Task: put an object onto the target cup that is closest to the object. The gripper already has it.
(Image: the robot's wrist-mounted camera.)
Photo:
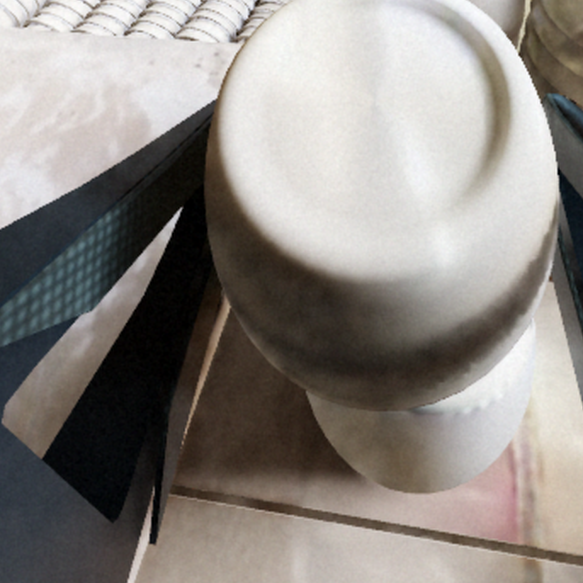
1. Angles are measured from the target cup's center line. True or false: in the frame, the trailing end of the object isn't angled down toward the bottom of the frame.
False
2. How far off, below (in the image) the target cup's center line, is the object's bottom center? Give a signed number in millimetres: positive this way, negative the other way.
-13.0
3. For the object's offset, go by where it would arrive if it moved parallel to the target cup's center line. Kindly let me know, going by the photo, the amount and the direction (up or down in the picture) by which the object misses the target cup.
Up, 13.0 mm
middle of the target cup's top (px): (425, 287)
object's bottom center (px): (386, 191)
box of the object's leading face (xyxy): [220, 50, 552, 409]
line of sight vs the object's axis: 14°
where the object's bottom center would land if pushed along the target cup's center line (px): (387, 227)
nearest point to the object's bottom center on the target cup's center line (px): (431, 260)
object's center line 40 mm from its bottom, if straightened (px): (384, 89)
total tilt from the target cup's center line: 7°
